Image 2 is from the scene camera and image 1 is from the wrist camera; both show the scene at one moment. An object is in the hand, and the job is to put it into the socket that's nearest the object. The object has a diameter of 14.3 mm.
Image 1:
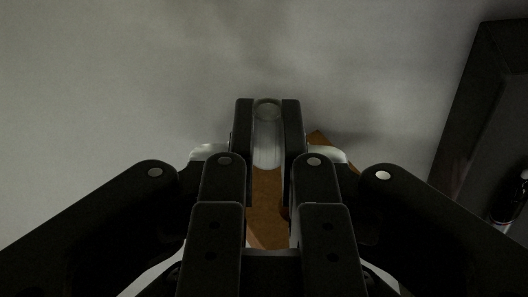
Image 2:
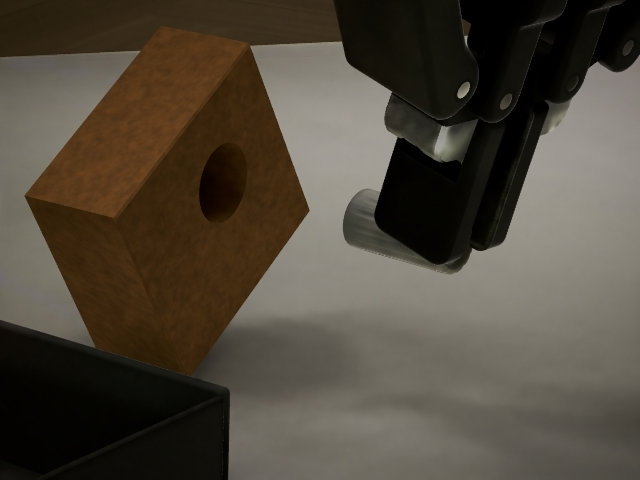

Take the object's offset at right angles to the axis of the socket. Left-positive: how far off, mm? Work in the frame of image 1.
11.1 mm

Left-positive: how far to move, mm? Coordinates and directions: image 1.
-11.1 mm

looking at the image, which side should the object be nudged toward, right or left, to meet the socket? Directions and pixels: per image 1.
right

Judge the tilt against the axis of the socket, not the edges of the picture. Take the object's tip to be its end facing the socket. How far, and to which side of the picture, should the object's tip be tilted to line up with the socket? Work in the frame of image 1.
7° to the right

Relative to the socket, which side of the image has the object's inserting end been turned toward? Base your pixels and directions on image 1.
Left

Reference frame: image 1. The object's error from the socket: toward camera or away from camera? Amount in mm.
Away from camera, 5.6 mm.

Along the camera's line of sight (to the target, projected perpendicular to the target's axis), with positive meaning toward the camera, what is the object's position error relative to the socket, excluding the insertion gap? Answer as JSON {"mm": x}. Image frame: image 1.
{"mm": -5.6}
